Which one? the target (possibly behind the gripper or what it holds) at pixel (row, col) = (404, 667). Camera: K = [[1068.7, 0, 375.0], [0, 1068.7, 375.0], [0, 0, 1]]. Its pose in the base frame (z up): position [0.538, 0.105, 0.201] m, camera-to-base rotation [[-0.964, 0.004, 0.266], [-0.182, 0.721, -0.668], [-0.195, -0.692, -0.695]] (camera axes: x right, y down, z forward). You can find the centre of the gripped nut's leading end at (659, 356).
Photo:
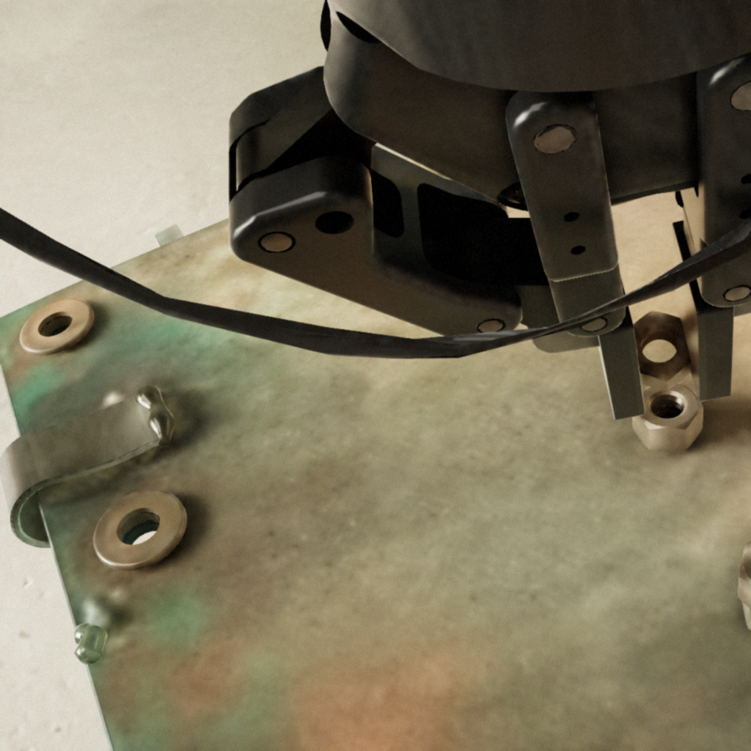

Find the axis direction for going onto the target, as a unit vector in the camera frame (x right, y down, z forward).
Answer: [0.19, 0.69, 0.69]
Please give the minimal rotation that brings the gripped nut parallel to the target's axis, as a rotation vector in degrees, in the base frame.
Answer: [27, 0, 0]
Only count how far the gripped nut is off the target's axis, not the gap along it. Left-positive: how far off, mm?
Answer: 1.6 mm
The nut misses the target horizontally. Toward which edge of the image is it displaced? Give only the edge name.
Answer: left
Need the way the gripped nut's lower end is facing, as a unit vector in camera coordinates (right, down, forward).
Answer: [0.25, 0.28, 0.93]
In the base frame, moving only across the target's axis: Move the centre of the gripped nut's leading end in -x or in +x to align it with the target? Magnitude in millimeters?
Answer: -x, 1.6 mm
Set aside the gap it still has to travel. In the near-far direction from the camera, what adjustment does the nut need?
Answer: Move it farther from the camera.
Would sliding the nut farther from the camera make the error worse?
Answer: No
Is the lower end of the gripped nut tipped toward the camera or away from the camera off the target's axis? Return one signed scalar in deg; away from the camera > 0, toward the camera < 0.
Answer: 27
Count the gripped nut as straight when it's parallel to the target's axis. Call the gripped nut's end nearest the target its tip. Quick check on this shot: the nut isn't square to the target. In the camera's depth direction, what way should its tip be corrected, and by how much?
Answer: Toward the camera, 27°
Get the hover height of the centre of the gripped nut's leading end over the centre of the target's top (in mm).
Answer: 17.9 mm
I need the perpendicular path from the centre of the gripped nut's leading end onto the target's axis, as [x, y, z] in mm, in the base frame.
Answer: [-1.6, -2.0, 0.0]
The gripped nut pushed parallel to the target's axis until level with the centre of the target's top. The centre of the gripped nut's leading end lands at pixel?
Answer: (660, 410)
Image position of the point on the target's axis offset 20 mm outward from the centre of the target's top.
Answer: (666, 343)
